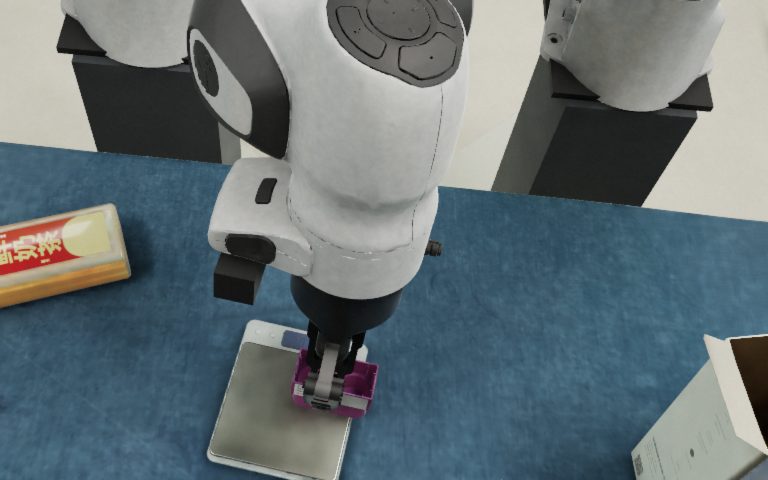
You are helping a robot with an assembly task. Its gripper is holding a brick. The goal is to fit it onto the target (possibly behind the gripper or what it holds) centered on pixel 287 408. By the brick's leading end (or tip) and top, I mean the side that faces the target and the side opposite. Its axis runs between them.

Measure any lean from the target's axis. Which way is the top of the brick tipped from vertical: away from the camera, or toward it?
away
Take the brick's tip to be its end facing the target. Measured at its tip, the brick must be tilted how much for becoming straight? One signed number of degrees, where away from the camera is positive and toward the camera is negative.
+8°
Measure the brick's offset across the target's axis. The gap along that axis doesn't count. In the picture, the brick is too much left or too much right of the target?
Too much right
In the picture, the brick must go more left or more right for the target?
More left
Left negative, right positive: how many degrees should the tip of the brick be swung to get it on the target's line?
3°
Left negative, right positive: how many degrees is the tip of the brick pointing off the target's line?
-3°
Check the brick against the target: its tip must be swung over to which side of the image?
Right
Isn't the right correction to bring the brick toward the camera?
Yes
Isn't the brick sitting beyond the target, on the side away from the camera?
Yes
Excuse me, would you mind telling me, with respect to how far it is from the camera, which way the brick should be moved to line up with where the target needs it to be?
Nearer the camera
